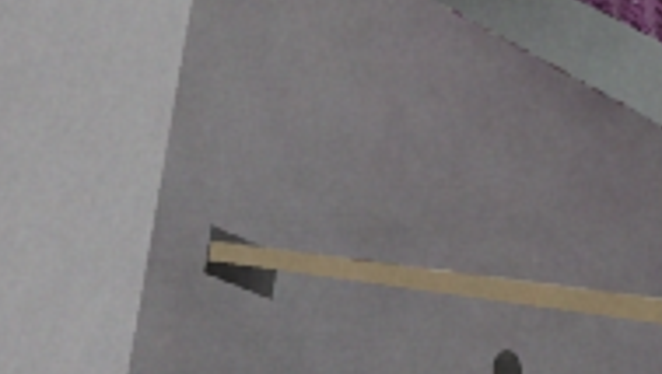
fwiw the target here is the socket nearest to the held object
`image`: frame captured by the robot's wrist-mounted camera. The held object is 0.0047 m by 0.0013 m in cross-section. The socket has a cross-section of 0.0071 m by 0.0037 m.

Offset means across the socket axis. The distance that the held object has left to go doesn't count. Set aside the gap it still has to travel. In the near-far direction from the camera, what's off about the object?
It's too near the camera.
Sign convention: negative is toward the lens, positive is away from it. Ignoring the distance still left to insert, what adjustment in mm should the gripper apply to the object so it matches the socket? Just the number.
6.9
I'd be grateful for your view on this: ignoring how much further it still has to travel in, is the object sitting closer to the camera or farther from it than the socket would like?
closer
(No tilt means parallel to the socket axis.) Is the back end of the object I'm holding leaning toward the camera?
Yes.
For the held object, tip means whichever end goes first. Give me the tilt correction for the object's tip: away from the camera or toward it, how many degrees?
Toward the camera, 10°
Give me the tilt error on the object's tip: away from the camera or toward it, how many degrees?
Away from the camera, 10°
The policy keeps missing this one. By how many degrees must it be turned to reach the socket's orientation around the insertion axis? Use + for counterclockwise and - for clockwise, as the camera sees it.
-13°
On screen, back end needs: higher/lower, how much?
Higher, 9°
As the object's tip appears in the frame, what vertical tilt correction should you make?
Tip tilted down
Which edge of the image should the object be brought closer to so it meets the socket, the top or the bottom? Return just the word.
bottom
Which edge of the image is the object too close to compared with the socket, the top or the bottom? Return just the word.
top
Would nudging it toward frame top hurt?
Yes
